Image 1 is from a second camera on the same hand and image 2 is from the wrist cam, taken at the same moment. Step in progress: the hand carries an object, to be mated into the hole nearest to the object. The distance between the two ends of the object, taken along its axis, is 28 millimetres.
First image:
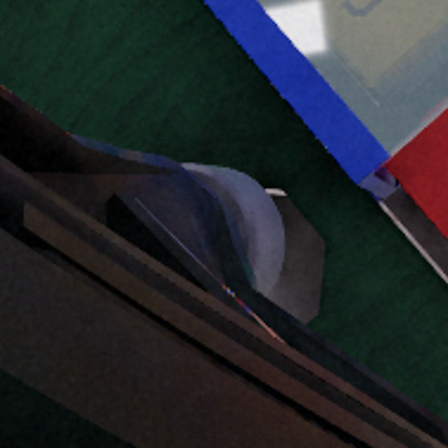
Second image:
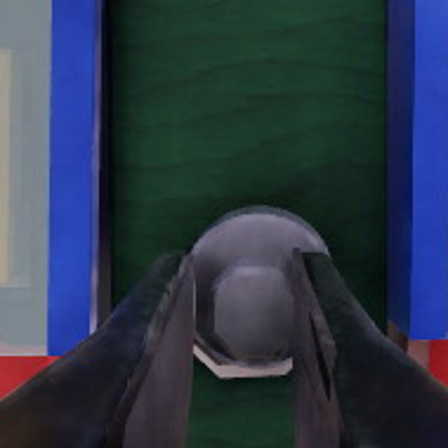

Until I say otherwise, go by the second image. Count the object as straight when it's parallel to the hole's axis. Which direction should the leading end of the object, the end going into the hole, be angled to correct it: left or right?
left
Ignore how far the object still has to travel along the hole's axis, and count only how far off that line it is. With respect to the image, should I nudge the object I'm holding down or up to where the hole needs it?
down
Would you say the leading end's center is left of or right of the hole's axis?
right
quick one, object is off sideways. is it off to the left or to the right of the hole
to the right
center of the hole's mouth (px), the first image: (237, 271)
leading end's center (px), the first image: (215, 243)
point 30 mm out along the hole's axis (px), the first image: (168, 259)
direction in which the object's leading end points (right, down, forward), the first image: [0.47, 0.23, 0.85]
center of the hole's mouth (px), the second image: (252, 300)
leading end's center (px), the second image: (260, 277)
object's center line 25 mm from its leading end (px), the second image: (256, 310)
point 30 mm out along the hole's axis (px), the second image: (274, 344)
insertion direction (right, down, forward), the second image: [-0.14, -0.06, 0.99]
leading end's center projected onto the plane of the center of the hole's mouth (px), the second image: (257, 273)
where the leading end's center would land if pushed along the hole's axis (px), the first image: (224, 245)
